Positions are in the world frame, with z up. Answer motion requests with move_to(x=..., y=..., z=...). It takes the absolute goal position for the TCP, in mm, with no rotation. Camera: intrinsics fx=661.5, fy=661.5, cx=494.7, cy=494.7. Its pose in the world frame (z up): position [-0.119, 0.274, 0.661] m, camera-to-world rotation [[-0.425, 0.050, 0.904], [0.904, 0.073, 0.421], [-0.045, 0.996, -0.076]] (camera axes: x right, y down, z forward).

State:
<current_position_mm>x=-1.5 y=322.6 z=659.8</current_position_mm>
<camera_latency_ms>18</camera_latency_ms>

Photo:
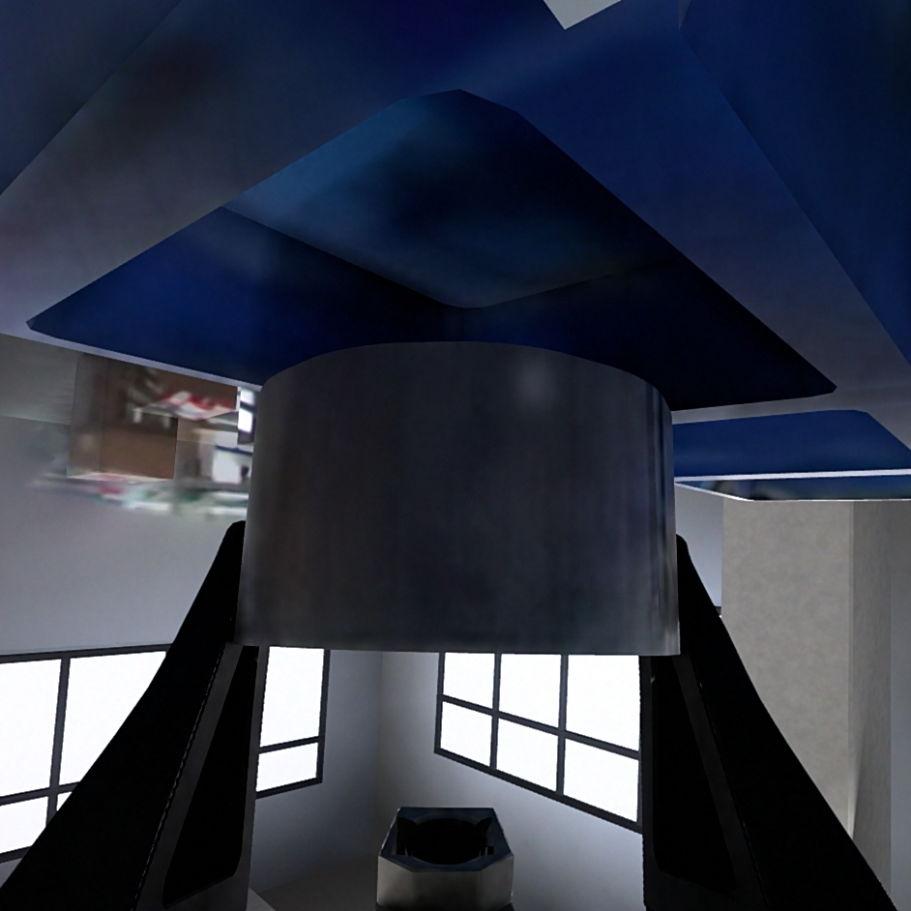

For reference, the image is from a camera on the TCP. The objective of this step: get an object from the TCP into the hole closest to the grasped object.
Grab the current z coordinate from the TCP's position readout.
659.8 mm

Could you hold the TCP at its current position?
move_to(x=-1.5, y=322.6, z=659.8)
